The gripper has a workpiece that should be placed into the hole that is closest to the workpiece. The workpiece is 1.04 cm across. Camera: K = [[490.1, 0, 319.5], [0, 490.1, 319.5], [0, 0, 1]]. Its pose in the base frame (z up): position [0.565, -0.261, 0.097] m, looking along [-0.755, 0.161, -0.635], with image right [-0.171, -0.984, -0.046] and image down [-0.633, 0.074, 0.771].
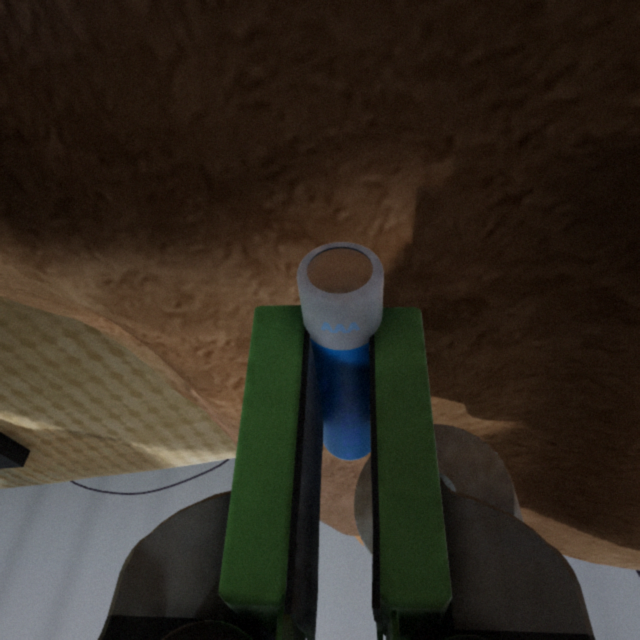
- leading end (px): [349, 437]
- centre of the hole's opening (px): [429, 496]
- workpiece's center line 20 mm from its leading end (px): [346, 380]
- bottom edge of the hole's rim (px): [433, 524]
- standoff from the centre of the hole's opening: 23 mm
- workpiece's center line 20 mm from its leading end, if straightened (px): [307, 383]
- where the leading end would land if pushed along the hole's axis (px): [384, 482]
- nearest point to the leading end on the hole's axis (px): [401, 451]

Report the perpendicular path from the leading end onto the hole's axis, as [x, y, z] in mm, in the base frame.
[2.1, -9.3, 4.0]

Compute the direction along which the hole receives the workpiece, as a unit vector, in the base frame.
[-0.98, -0.21, 0.00]

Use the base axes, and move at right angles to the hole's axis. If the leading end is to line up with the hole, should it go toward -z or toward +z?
+z

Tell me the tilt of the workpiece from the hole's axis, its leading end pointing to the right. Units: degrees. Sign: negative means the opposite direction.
-18

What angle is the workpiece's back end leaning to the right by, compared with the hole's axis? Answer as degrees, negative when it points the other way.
18

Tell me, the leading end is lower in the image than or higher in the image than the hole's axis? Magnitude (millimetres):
4 mm higher

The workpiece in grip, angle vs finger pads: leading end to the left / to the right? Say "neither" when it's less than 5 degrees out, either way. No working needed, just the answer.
neither
